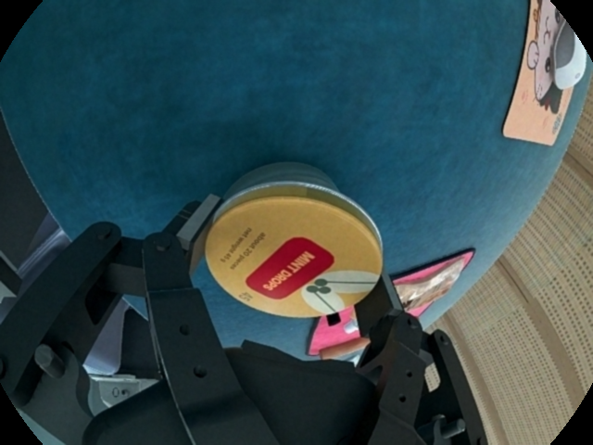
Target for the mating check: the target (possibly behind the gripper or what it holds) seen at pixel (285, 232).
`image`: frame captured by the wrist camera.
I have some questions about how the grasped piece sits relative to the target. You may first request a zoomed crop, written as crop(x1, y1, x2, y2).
crop(140, 50, 410, 320)
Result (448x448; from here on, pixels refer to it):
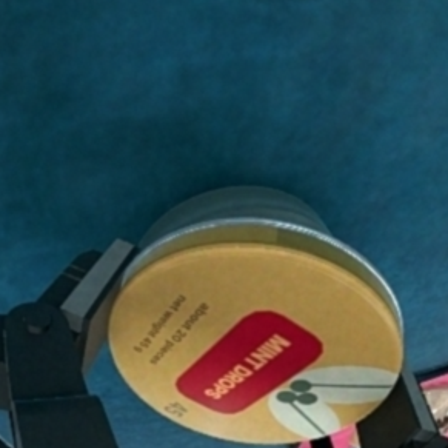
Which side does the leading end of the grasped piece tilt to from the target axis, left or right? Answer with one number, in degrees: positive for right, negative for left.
18
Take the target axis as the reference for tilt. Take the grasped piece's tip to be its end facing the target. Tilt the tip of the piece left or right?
Left
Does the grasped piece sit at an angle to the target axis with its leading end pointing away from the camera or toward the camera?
Away
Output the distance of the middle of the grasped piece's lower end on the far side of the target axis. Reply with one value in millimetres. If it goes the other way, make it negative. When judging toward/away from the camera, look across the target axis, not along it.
-11.6
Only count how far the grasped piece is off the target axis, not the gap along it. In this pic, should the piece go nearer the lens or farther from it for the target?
Farther
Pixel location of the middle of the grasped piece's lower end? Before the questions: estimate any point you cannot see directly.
[254, 348]
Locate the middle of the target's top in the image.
[242, 303]
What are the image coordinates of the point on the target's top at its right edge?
[345, 270]
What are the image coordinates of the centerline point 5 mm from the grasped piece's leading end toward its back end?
[252, 362]
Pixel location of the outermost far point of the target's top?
[260, 361]
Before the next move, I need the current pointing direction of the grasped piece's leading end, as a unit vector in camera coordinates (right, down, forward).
[0.08, -0.62, 0.78]
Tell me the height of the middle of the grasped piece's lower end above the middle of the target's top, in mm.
26.8 mm
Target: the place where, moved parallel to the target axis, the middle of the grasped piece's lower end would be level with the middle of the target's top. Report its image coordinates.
[233, 280]
